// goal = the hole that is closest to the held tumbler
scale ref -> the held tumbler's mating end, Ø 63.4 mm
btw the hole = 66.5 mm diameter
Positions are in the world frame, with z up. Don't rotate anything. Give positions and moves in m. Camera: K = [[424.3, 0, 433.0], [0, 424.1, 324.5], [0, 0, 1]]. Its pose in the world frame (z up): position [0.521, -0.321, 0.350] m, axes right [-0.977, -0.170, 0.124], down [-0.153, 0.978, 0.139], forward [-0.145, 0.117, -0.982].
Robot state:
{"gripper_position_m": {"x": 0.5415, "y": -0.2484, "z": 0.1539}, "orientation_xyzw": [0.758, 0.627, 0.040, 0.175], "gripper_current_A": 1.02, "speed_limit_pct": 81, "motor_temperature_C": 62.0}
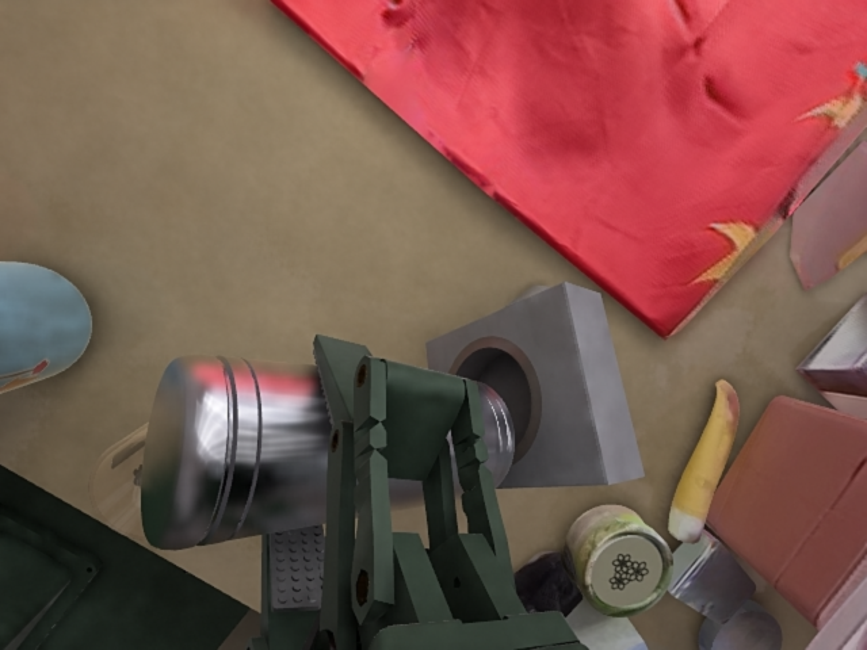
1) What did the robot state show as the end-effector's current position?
{"x": 0.5415, "y": -0.2484, "z": 0.1539}

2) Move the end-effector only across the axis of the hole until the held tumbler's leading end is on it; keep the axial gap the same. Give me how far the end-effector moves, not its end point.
{"x": 0.0053, "y": -0.0167, "z": -0.0110}

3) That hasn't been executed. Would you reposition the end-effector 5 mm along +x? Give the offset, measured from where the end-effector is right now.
{"x": 0.0050, "y": 0.0000, "z": 0.0000}
